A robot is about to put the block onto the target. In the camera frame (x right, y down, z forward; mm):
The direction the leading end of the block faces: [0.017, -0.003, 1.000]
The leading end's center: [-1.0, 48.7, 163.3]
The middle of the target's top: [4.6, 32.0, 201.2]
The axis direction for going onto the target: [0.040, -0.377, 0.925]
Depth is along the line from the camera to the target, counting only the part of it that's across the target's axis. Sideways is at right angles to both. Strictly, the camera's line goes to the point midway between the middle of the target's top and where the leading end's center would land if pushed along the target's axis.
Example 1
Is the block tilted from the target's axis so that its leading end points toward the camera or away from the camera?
Away

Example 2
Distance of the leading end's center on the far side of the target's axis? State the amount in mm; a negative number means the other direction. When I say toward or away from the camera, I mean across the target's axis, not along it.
1

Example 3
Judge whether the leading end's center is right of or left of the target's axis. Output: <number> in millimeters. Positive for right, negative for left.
-4
